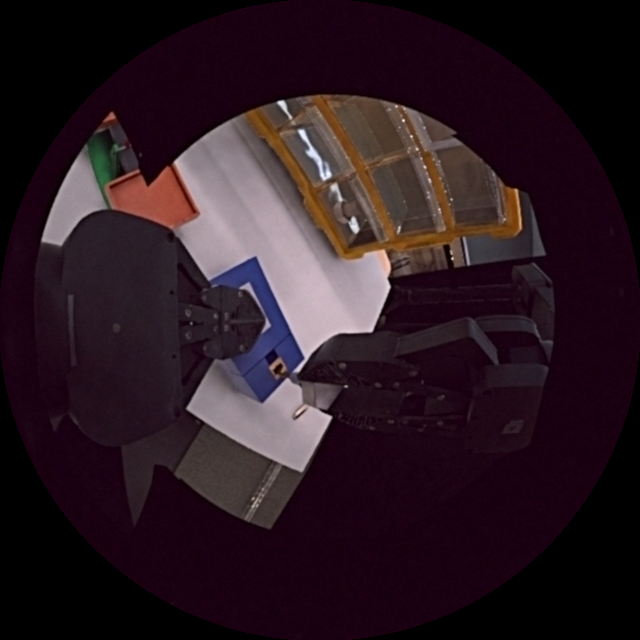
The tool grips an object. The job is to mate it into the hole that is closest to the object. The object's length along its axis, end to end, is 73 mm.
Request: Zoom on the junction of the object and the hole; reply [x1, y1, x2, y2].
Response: [240, 300, 340, 400]
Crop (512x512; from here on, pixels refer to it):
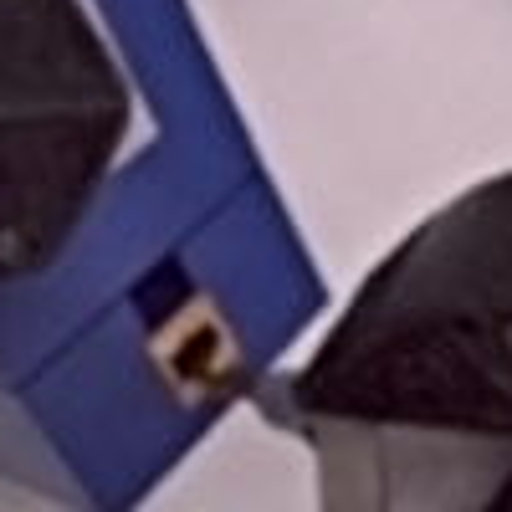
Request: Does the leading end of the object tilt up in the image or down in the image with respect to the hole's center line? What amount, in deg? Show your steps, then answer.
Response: Leading end at (192, 365)
50 mm back along its center line: (362, 425)
If it were straight, that would be at (372, 407)
The difference has a component of 19.3 px down in the image
At about 5.72 px/mm, that's 19.3 / 5.72 = 3.4 mm
Its tail end leans asin(3.4 / 50) = 4° that way, so its leading end points up in the image
Answer: 4 degrees up
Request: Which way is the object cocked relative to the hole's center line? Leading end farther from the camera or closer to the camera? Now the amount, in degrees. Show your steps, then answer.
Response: Leading end at (192, 365)
50 mm back along its center line: (362, 425)
If it were straight, that would be at (372, 407)
The difference has a component of 5.3 px closer to the camera
At about 3.84 px/mm, that's 5.3 / 3.84 = 1.4 mm
Its tail end leans asin(1.4 / 50) = 2° that way, so its leading end points farther from the camera
Answer: 2 degrees farther
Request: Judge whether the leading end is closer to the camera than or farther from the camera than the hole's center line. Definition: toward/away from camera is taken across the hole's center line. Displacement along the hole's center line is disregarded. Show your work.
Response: Leading end at (192, 365), hole at (196, 351)
Gap along the axis ≈ 2.7 mm
Pushed straight in, it lands at (184, 363)
Its miss has a component of 9.1 px closer to the camera
Scale that way ≈ 3.74 px/mm
Offset = 9.1 / 3.74 = 2.4 mm
Answer: Closer
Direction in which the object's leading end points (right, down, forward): [-0.72, -0.04, 0.69]
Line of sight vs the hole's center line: 40 degrees
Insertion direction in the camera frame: [-0.76, 0.02, 0.65]
